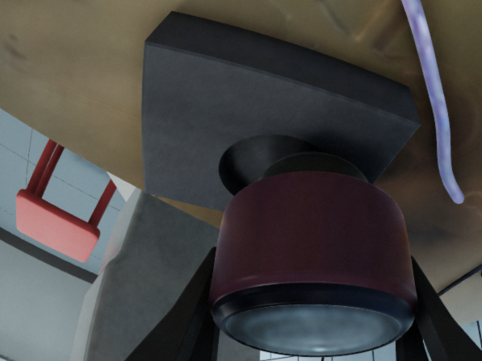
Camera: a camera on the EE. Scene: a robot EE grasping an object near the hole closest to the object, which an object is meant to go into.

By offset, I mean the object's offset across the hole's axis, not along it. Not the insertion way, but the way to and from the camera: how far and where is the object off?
4 mm too far from the camera

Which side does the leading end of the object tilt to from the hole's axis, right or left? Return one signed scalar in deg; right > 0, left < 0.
0

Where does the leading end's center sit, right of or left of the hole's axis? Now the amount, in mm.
right, 16 mm

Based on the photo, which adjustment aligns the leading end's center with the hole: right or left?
left

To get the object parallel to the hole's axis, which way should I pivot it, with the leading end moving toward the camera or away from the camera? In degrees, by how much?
toward, 4°

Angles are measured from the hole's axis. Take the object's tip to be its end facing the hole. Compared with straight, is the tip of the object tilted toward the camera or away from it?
The tip is tilted 4° away from the camera.

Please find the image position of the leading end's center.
(313, 189)

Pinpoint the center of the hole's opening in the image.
(277, 177)

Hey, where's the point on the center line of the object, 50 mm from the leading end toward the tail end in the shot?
(312, 296)

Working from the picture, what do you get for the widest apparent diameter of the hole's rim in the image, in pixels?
118 px

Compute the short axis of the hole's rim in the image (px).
76 px

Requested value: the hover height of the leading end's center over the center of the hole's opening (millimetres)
2 mm

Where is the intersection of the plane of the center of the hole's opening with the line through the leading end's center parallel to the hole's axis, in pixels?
(313, 186)

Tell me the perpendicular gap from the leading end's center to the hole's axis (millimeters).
17 mm
